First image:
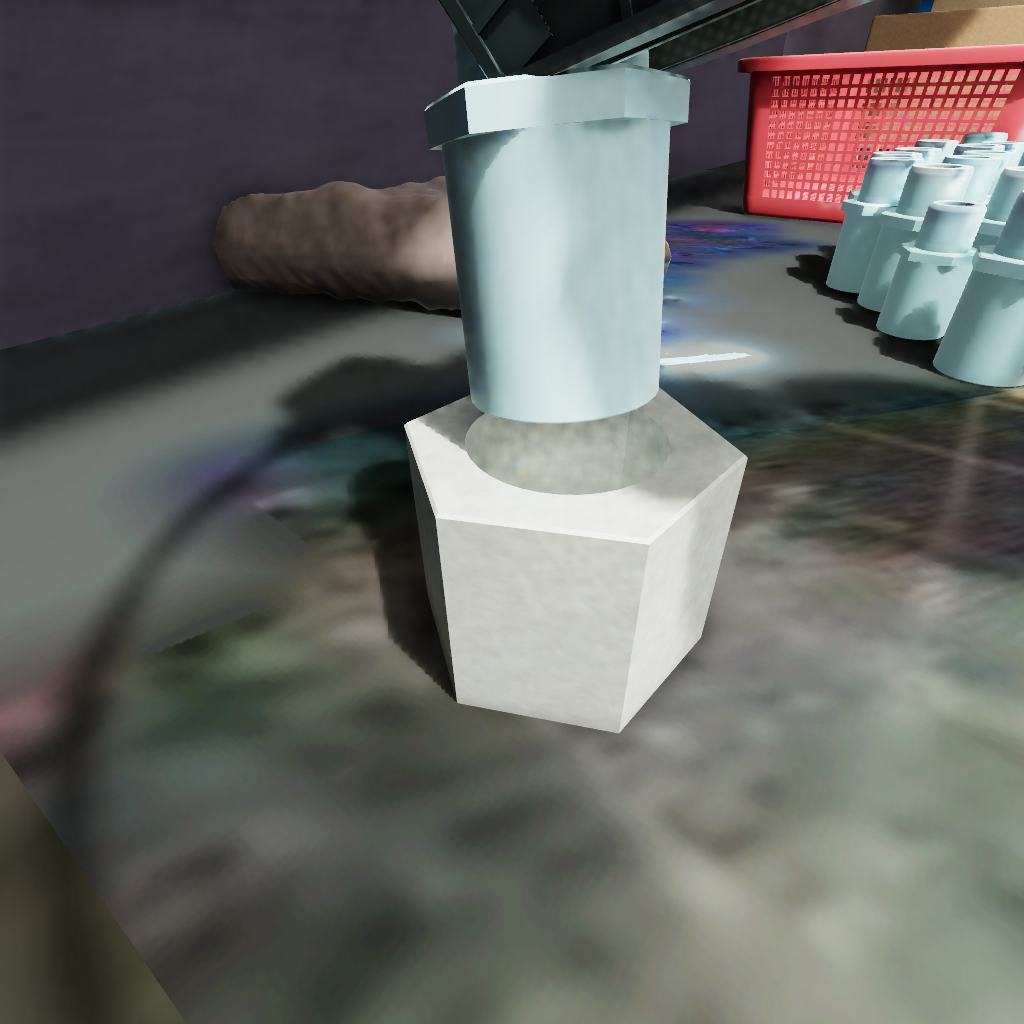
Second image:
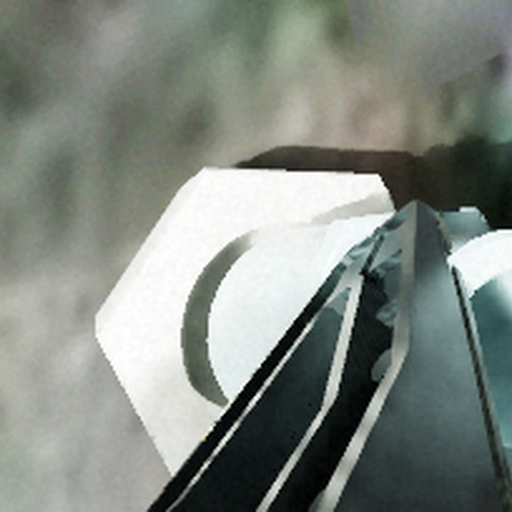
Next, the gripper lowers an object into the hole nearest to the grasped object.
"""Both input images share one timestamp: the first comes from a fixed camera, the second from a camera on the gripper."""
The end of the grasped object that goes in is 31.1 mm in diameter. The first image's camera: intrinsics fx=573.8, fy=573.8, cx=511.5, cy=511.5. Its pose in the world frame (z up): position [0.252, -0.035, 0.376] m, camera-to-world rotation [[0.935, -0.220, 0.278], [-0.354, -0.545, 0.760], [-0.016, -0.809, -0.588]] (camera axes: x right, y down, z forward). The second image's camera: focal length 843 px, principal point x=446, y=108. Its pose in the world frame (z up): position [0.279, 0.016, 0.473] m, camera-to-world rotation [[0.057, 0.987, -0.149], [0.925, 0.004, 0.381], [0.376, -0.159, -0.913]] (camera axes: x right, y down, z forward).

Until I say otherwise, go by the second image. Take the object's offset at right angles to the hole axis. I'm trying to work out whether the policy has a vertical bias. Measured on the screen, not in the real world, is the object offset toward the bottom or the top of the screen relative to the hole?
Top
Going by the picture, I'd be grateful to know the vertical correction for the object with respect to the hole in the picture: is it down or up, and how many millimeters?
Down, 0.8 mm
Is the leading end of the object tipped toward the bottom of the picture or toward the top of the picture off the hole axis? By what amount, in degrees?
Down, 1.3°
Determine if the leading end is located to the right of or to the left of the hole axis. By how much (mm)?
Right, 0.3 mm
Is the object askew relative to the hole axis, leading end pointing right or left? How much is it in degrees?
Left, 8.0°
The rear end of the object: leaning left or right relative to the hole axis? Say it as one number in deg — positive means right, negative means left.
8.0
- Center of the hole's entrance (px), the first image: x=566, y=437
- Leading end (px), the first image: x=563, y=392
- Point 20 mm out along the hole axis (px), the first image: x=571, y=325
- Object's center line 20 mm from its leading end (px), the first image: x=558, y=263
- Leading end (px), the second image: x=304, y=327
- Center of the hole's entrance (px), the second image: x=291, y=328
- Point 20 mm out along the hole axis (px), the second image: x=319, y=339
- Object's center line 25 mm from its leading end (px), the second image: x=370, y=336
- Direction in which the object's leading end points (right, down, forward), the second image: [-0.50, 0.17, 0.85]
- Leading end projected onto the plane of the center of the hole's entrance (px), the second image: x=293, y=323
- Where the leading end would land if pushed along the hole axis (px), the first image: x=561, y=437
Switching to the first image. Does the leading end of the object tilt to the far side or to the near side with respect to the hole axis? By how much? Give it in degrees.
Near side, 6.9°
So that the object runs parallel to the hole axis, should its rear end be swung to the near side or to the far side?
Near side
